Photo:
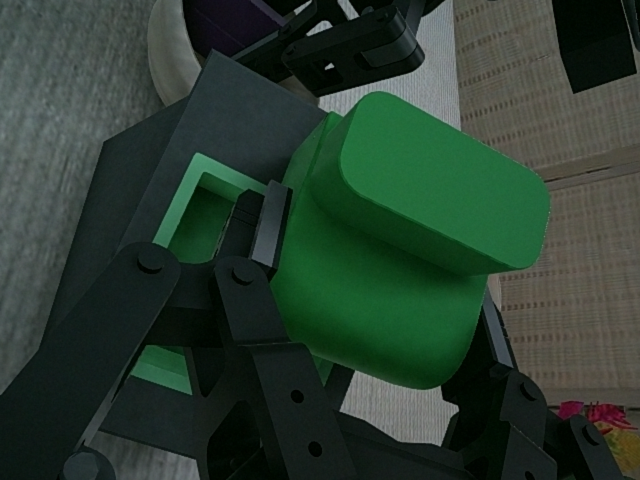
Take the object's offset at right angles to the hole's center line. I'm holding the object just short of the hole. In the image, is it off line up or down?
up

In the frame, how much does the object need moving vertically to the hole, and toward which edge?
16.0 mm, toward the bottom edge

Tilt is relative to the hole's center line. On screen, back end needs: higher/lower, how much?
Lower, 8°

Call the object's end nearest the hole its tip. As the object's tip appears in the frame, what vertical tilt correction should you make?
Tip tilted up

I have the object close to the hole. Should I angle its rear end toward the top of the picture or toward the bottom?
Bottom

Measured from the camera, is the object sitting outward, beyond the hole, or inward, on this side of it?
Outward

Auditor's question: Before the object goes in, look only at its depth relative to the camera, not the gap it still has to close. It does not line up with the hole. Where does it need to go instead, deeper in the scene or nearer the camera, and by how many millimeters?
Nearer the camera, 28.1 mm
